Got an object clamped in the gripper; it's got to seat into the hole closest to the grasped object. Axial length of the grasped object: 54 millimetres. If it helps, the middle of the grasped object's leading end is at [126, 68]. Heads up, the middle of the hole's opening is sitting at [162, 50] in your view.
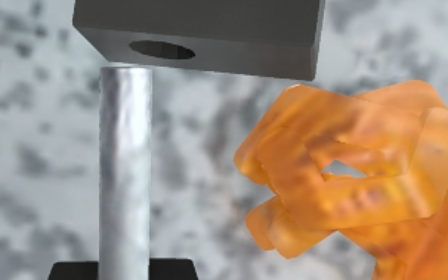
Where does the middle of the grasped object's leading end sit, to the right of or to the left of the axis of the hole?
left
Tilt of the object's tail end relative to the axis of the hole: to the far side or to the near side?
far side
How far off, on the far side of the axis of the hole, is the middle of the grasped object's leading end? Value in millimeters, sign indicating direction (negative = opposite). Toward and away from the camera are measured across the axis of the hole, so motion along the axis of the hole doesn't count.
0
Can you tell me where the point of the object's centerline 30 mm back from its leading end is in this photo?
[123, 258]
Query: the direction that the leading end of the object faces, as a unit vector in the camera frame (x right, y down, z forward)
[0.03, -0.97, -0.24]
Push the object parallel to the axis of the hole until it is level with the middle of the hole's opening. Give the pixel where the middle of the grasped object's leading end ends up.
[129, 45]
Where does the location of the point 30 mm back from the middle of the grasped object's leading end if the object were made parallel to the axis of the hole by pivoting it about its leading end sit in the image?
[98, 264]
